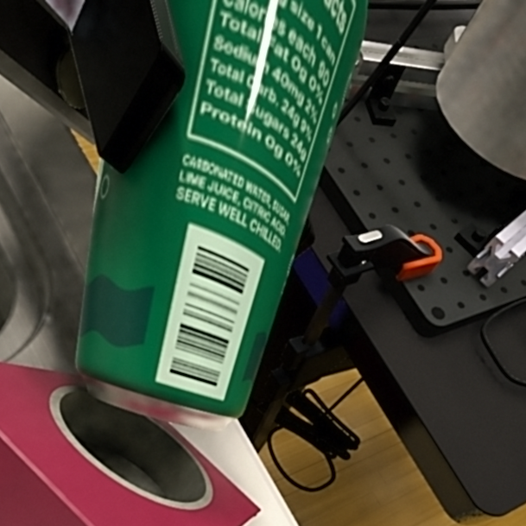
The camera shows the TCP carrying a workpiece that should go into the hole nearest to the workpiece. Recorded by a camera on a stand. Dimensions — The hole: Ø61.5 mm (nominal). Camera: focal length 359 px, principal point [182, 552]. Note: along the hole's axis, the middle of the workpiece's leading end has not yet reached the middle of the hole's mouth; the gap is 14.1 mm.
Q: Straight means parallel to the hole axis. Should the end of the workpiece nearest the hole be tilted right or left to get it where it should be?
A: left

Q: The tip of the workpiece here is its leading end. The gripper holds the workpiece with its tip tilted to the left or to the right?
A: The tip is tilted to the right.

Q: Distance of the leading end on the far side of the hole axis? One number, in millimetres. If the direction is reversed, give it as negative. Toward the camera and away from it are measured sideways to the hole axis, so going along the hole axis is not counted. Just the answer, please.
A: -0.3

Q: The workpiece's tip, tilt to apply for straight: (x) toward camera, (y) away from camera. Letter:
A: y

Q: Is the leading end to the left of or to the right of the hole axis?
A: left

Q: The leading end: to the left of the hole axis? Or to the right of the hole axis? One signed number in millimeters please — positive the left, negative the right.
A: 0.9

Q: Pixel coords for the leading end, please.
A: [157, 411]

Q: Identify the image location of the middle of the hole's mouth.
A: [140, 444]

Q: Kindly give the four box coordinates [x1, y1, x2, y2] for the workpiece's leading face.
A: [86, 391, 224, 432]

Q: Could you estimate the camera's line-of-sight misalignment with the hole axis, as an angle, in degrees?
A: 68 deg

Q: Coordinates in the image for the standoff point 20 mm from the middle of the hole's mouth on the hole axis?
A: [168, 398]

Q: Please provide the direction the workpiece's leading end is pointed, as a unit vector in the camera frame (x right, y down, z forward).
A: [-0.26, 0.87, 0.42]

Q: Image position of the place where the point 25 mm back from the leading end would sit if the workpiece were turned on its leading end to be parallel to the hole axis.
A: [198, 344]

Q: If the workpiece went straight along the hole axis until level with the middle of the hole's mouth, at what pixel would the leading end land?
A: [137, 443]

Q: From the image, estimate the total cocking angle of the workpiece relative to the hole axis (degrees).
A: 22 deg
